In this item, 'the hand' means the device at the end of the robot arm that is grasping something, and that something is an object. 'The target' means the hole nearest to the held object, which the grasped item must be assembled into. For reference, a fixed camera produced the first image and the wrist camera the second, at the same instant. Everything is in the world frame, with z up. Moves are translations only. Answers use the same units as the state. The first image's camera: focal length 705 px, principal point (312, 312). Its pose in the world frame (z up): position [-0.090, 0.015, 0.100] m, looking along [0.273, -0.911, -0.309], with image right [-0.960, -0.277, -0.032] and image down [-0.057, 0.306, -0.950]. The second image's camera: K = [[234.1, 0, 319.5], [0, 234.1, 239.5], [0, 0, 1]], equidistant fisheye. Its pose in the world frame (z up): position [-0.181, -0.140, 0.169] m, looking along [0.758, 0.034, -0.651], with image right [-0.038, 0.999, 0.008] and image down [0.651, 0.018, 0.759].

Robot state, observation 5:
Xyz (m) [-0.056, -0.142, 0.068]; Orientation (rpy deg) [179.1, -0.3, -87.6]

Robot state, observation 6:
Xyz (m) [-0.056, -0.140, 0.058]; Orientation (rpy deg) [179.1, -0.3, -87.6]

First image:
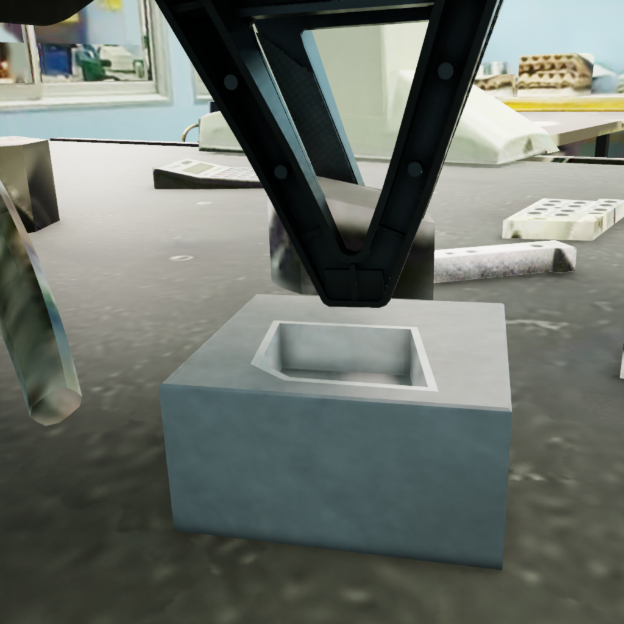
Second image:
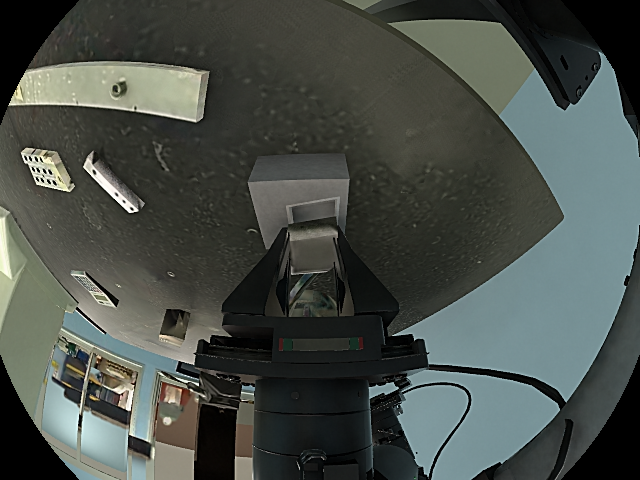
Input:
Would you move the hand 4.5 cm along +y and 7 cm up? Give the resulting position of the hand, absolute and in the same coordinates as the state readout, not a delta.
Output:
[-0.056, -0.095, 0.128]
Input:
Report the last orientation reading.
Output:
[179.1, -0.3, -87.6]
